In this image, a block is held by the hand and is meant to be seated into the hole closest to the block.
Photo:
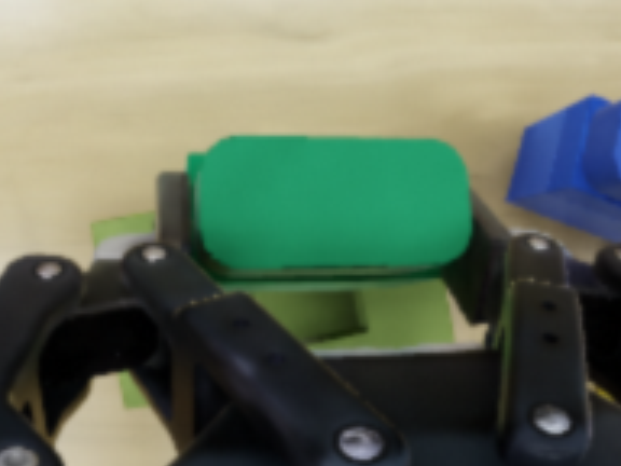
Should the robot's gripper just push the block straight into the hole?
Not yet. Swing the block's tail end 7° left and 6° down in the image, pivoting on its leading end. Twist it 11° counterclockwise, as seen from its tail end. Shift the block 10.6 mm left and 18.5 mm down in the image. Then guide it straight in.
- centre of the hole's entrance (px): (253, 299)
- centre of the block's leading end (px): (289, 237)
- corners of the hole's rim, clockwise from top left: (137, 264), (348, 223), (369, 332), (157, 373)
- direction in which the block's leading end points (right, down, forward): [-0.05, 0.26, 0.96]
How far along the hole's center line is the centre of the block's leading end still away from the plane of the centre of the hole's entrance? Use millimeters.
Hard to tell when looking along the axis: about 1 to 22 mm. A side view would help.
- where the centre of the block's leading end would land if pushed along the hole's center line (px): (288, 238)
